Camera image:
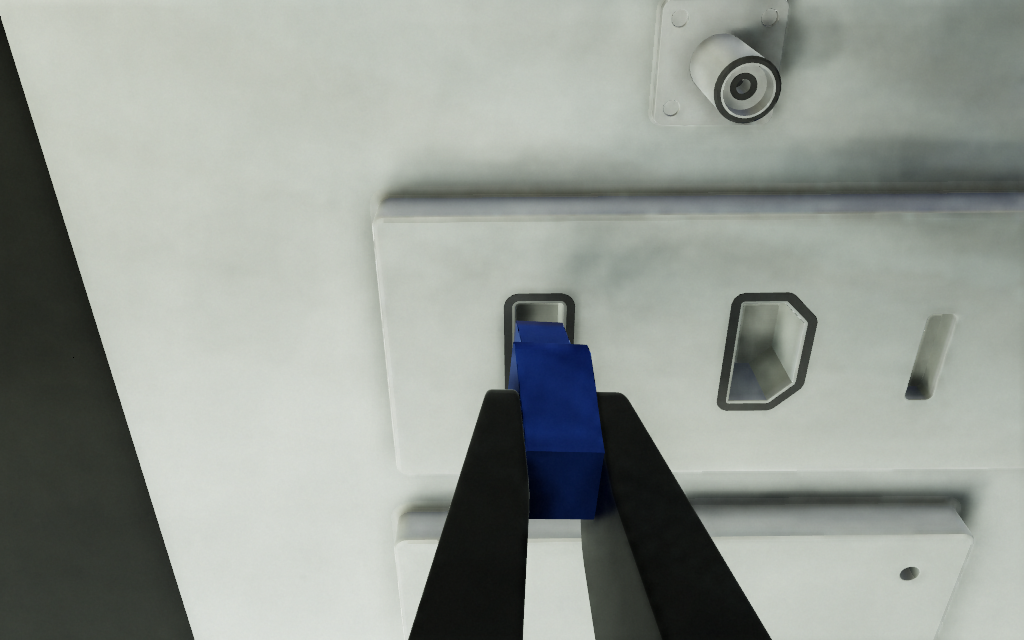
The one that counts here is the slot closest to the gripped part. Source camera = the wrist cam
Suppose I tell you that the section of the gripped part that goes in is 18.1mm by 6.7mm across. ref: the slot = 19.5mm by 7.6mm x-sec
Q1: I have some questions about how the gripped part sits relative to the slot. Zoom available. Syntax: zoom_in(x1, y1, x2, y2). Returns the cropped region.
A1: zoom_in(290, 80, 730, 520)
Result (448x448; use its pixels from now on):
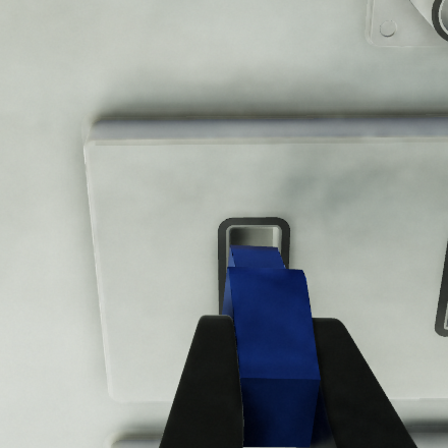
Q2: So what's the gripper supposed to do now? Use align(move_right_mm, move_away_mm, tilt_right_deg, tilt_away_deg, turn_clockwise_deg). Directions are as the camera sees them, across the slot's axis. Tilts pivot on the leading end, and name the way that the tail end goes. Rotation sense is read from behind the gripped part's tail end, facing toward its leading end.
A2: align(1.2, 4.9, -6, 5, -6)
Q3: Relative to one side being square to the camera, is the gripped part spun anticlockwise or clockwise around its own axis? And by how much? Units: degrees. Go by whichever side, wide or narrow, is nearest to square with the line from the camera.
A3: 19.1° clockwise
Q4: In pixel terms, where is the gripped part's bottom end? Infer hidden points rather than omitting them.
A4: (246, 303)
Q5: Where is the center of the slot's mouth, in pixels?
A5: (253, 281)
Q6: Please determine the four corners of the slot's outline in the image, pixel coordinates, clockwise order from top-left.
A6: (229, 228), (278, 227), (275, 330), (229, 331)
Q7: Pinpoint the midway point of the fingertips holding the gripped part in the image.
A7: (255, 335)
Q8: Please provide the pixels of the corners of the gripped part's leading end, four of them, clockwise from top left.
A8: (229, 244), (277, 247), (262, 357), (217, 356)
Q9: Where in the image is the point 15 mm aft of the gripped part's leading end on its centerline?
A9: (262, 361)
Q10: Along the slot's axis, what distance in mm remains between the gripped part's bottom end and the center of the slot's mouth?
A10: 13 mm
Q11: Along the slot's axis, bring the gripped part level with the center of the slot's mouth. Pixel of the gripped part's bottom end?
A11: (244, 255)
